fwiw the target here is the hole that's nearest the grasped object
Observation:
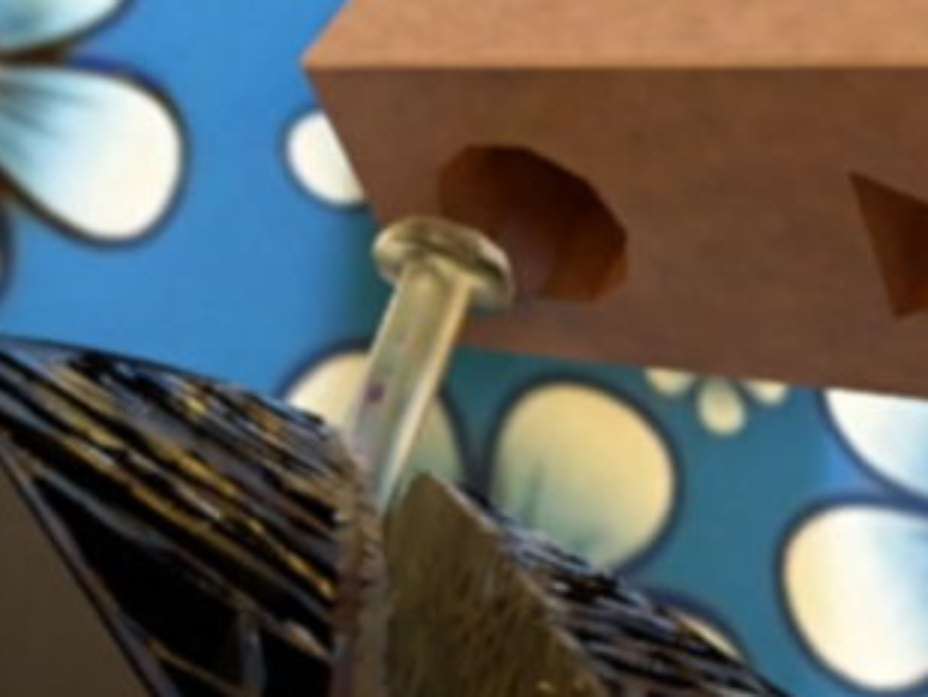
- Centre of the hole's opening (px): [530, 225]
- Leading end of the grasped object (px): [454, 242]
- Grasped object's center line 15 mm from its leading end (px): [389, 409]
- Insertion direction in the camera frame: [0.48, -0.59, 0.65]
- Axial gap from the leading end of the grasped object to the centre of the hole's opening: 1 mm
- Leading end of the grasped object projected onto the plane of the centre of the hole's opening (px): [459, 234]
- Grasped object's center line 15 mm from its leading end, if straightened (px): [365, 379]

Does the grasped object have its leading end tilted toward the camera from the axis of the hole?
Yes

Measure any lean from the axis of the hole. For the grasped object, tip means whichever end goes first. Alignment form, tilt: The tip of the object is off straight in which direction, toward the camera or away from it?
The tip is off straight by 9° toward the camera.

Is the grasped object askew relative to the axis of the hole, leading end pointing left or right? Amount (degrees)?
Left, 10°

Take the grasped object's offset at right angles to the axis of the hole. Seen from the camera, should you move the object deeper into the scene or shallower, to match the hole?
Shallower

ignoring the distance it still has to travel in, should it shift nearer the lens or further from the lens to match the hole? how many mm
nearer the lens, 6 mm

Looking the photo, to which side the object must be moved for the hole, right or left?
Right
